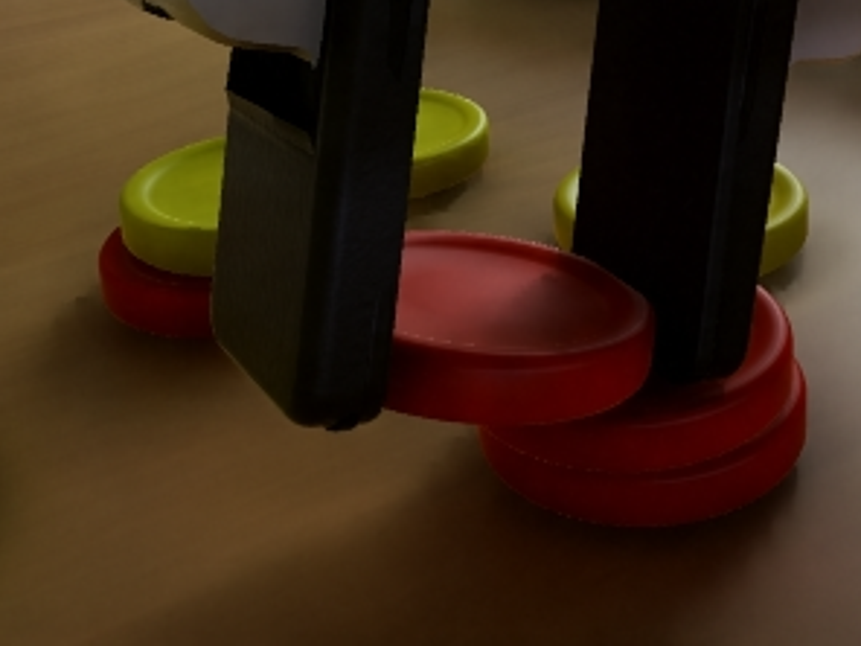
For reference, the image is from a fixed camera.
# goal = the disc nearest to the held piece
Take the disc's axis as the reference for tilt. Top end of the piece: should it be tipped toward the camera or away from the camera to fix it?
toward
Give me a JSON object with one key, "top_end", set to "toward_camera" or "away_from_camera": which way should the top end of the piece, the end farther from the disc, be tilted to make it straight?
{"top_end": "toward_camera"}
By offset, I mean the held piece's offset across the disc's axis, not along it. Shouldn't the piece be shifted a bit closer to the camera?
No
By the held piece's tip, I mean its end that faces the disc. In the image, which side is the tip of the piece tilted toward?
Left
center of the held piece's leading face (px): (467, 348)
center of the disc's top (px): (623, 323)
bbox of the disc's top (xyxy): [456, 247, 792, 418]
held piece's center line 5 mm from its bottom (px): (473, 293)
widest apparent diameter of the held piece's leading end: 367 px
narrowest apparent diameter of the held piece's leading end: 142 px
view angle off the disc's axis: 61 deg
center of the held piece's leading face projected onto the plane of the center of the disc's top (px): (470, 391)
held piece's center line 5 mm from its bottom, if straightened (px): (464, 296)
